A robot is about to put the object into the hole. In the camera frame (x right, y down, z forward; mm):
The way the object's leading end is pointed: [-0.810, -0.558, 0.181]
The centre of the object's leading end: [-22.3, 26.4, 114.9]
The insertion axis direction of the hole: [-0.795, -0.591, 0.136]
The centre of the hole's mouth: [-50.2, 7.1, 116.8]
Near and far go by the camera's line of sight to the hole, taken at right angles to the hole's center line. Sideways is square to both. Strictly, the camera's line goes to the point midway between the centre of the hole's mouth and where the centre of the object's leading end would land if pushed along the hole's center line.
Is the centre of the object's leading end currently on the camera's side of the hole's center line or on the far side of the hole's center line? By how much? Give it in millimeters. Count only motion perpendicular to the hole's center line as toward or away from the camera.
far side, 2.3 mm
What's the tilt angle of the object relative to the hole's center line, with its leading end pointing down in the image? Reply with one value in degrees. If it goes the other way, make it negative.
1
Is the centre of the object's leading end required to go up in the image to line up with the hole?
no
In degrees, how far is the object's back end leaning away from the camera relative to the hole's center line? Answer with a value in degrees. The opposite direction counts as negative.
-3
